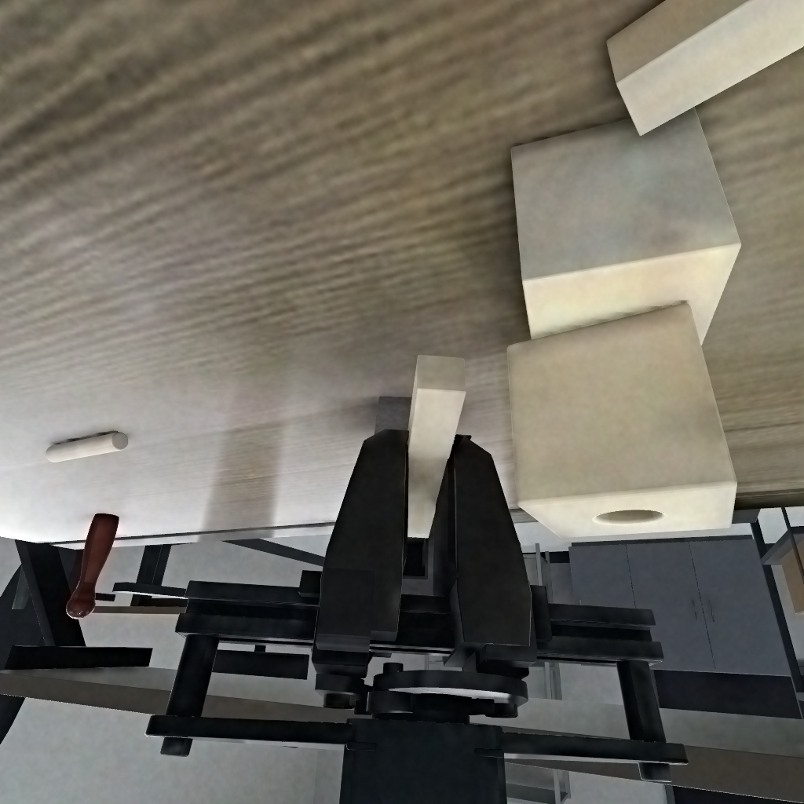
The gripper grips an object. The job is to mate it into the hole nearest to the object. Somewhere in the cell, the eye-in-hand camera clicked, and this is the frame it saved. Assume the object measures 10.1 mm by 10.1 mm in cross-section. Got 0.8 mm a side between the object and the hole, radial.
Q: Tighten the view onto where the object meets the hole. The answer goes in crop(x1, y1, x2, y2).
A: crop(350, 460, 500, 610)
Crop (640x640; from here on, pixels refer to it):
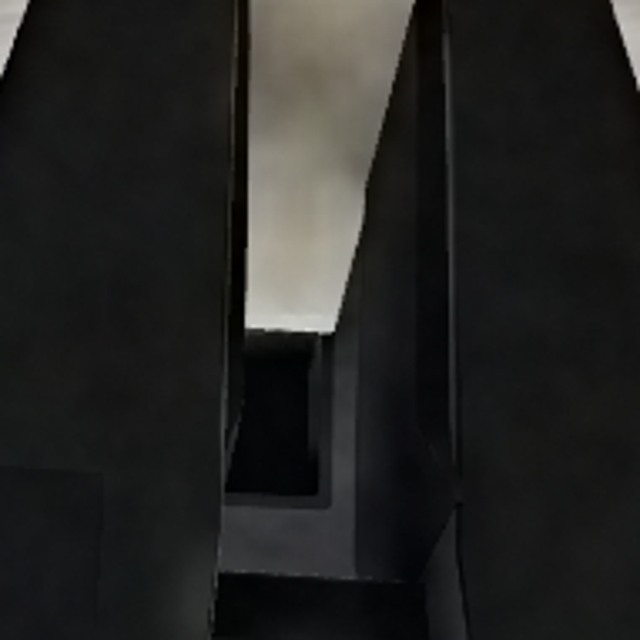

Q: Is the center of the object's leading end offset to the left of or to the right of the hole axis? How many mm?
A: 1.8 mm right

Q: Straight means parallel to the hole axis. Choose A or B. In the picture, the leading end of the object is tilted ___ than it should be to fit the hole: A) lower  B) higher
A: A

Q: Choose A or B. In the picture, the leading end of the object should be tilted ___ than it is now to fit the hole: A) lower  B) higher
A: B

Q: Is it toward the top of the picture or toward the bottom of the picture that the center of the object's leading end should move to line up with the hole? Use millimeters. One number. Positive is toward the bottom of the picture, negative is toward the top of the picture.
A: 9.5

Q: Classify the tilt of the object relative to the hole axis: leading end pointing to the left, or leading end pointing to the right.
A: Left

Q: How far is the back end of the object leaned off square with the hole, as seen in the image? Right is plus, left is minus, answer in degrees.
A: 3°

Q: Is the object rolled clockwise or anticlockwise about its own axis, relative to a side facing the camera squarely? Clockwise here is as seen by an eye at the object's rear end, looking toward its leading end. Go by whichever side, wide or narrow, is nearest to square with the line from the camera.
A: Anticlockwise

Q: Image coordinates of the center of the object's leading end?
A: (266, 265)

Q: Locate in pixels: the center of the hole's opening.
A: (241, 409)

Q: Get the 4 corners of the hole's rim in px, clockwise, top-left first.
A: (165, 325), (321, 331), (319, 496), (158, 490)

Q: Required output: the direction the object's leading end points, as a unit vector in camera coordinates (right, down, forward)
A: [-0.07, 0.64, 0.77]

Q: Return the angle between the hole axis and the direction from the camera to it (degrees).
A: 9

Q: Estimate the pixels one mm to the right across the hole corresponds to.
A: 13.6

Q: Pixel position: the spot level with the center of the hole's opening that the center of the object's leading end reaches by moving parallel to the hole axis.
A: (264, 279)
